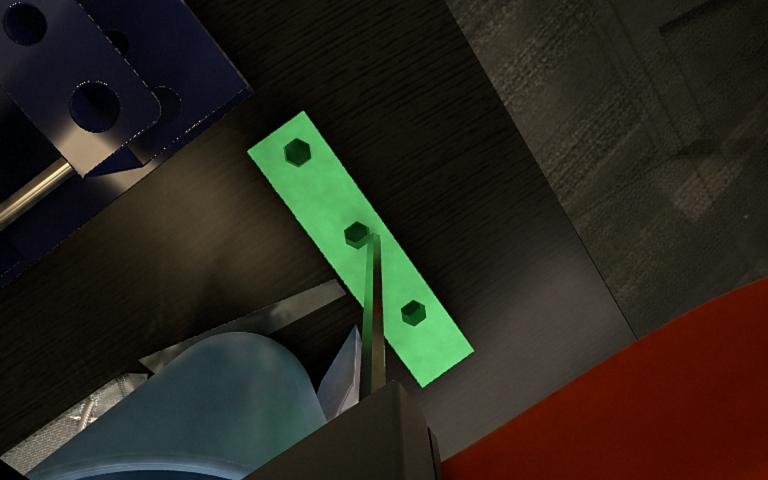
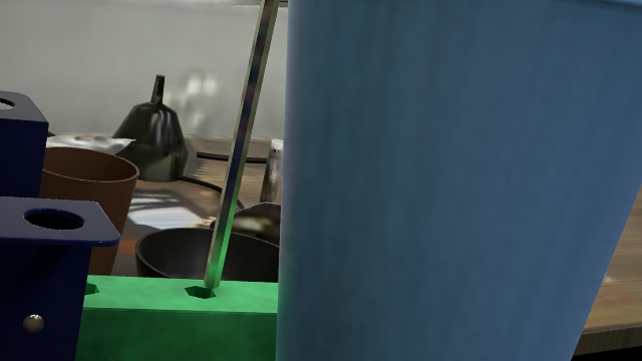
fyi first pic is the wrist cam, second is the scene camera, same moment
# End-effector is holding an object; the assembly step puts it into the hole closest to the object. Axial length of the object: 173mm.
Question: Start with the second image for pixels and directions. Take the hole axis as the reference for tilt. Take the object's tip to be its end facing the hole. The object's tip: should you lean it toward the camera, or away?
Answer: toward
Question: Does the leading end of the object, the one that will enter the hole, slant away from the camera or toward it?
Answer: away
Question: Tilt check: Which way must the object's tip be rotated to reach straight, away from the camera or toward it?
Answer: The tip must be rotated 4° toward the camera.
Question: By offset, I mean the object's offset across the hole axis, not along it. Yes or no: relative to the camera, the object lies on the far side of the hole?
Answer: Yes
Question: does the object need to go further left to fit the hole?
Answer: yes
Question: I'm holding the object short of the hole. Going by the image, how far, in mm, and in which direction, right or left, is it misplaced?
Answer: 2.5 mm, right
